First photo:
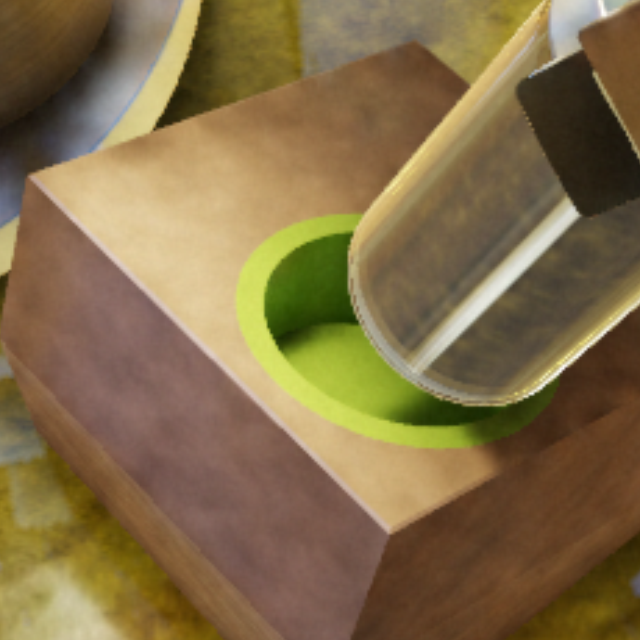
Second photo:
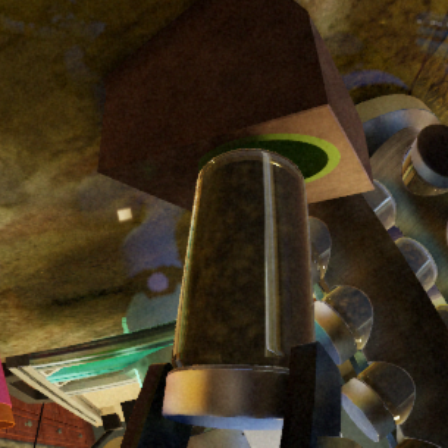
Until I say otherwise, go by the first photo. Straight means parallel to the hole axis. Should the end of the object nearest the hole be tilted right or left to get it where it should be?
right
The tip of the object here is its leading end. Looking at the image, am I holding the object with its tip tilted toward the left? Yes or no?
Yes
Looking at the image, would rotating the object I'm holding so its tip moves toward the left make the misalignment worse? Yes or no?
Yes
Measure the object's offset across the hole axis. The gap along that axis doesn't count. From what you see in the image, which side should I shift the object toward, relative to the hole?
The left
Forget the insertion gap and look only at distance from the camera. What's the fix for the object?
Move it toward the camera.
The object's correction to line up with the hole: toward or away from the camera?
Toward
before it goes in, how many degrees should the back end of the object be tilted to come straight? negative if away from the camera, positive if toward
-16°
